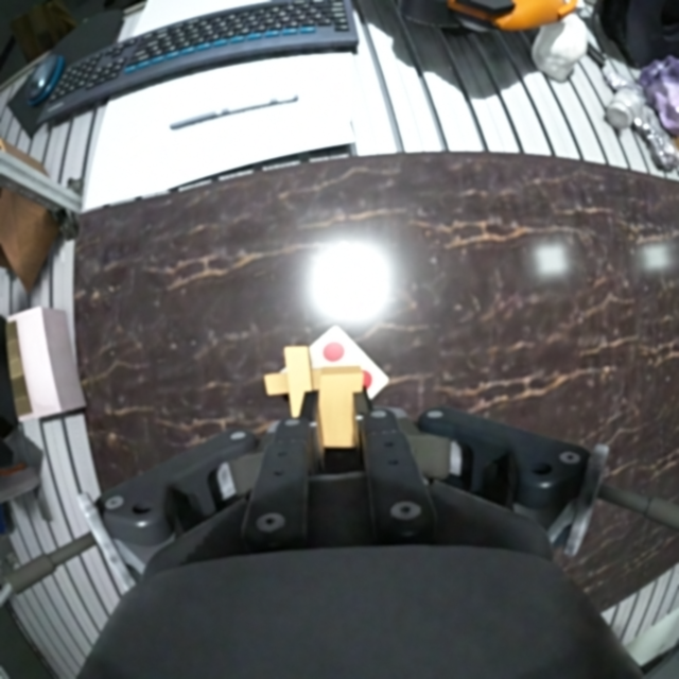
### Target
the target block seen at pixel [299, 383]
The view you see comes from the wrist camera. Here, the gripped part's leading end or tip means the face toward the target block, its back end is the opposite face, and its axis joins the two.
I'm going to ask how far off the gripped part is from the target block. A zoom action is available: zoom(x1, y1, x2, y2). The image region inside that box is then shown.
zoom(250, 290, 410, 450)
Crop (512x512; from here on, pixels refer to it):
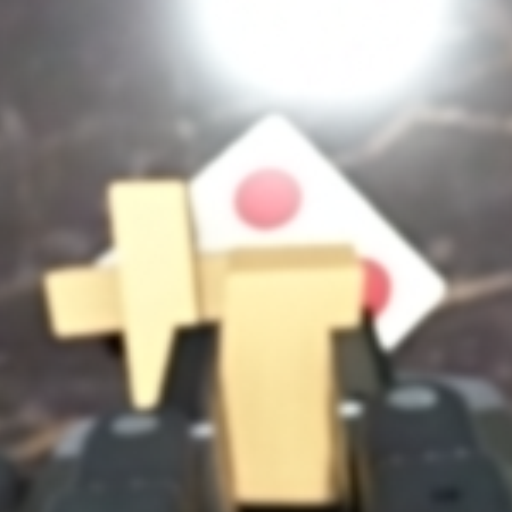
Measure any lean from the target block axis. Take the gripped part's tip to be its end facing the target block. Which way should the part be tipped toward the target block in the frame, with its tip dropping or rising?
dropping
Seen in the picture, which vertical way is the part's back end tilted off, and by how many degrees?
Down, 14°
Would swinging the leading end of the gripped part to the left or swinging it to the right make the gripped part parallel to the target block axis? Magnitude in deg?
0°
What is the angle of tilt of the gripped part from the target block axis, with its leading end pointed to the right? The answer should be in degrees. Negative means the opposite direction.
0
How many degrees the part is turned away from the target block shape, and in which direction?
10° clockwise
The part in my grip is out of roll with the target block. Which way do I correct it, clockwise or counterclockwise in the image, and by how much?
Counterclockwise, by 10°.
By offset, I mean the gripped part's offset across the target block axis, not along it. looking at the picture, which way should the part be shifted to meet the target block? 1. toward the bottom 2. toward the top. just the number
2
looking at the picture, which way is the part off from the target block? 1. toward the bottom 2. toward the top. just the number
1
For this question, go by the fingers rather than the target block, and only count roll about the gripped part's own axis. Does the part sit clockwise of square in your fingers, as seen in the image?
Yes
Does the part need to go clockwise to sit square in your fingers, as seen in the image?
No
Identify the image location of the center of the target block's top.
[158, 299]
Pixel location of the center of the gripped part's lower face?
[286, 350]
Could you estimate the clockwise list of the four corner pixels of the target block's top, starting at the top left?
[110, 186], [182, 179], [208, 409], [136, 415]
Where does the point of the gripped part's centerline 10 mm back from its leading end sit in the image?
[285, 377]
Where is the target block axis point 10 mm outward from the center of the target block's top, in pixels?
[151, 305]
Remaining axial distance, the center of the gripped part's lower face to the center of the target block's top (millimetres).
Unclear when looking along the axis: about 20 to 41 mm. A look from the side would help.
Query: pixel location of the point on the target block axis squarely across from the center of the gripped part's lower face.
[133, 320]
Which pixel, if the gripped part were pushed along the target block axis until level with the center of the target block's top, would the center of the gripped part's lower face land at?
[287, 324]
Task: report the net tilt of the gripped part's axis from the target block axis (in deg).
14
